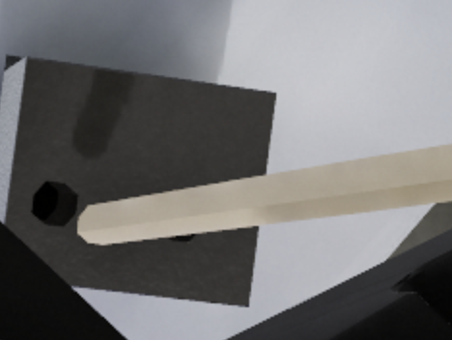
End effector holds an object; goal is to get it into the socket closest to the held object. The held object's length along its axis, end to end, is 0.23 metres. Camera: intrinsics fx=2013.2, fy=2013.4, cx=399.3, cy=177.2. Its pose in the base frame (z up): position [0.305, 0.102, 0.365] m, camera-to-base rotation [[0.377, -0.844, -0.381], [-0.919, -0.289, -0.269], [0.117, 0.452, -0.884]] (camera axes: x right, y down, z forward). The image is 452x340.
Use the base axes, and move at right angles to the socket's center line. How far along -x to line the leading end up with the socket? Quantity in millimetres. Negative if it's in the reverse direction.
-1.3
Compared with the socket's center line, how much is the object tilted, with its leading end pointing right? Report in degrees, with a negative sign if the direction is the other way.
-13
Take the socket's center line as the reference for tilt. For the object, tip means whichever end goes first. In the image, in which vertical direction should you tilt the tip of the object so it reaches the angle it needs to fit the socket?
Up
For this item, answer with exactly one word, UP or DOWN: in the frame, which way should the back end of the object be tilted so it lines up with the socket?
DOWN
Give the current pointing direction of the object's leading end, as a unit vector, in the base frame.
[-0.57, 0.17, -0.80]
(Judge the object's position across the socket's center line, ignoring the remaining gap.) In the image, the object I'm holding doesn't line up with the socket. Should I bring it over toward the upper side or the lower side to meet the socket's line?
upper
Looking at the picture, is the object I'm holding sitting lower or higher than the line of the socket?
lower
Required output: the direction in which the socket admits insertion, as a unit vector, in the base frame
[-0.46, -0.03, -0.89]
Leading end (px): x=93, y=225
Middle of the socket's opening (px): x=55, y=203
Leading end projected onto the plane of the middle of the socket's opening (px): x=80, y=221
